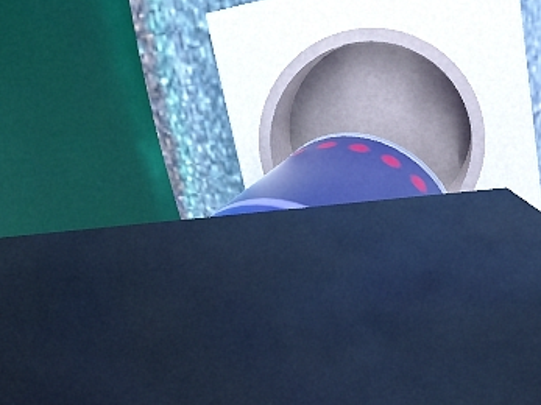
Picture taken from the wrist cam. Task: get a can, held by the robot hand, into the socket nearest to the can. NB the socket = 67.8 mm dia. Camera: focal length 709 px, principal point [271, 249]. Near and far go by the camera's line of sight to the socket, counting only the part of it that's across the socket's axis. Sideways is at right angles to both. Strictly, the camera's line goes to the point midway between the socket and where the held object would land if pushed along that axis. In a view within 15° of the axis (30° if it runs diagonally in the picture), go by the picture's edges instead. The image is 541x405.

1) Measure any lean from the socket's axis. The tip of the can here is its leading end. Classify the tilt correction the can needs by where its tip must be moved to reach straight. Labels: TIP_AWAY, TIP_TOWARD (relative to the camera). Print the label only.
TIP_AWAY
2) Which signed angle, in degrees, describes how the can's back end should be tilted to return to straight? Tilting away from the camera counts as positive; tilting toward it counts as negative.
-14°
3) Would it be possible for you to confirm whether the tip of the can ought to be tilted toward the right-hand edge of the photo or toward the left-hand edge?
It ought to be tilted toward the left-hand edge.
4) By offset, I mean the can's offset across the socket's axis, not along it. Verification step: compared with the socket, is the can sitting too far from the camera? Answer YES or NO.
YES
